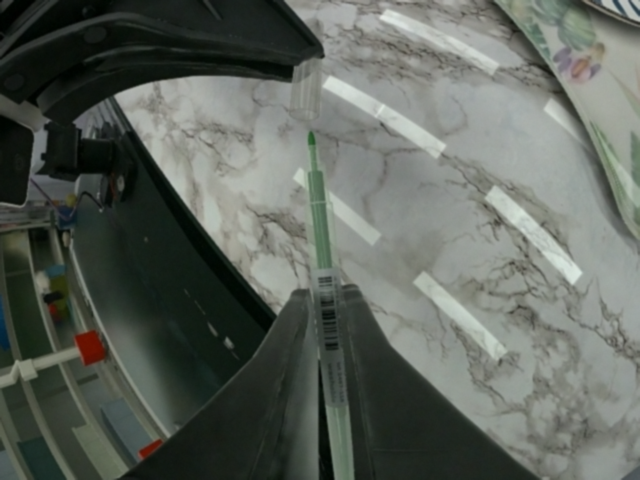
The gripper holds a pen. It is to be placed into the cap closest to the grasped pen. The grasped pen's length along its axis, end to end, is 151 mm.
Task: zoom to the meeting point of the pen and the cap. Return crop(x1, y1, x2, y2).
crop(240, 70, 360, 190)
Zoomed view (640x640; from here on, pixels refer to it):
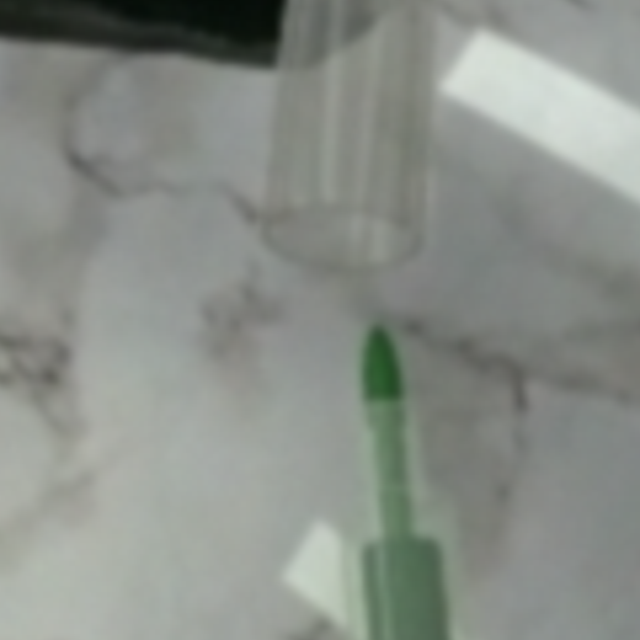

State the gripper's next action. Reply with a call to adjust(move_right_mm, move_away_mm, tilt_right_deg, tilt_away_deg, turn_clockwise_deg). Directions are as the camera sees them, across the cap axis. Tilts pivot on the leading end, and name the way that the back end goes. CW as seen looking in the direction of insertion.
adjust(-2.6, -8.6, -9, 5, 0)
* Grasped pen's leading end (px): (376,324)
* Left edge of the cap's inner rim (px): (273,236)
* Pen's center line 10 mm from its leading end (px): (390,461)
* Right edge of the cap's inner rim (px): (411,244)
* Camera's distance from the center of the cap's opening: 9.5 cm
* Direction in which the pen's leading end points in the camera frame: [-0.10, -0.99, 0.05]
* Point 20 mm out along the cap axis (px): (320,549)
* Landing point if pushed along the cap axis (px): (378,292)
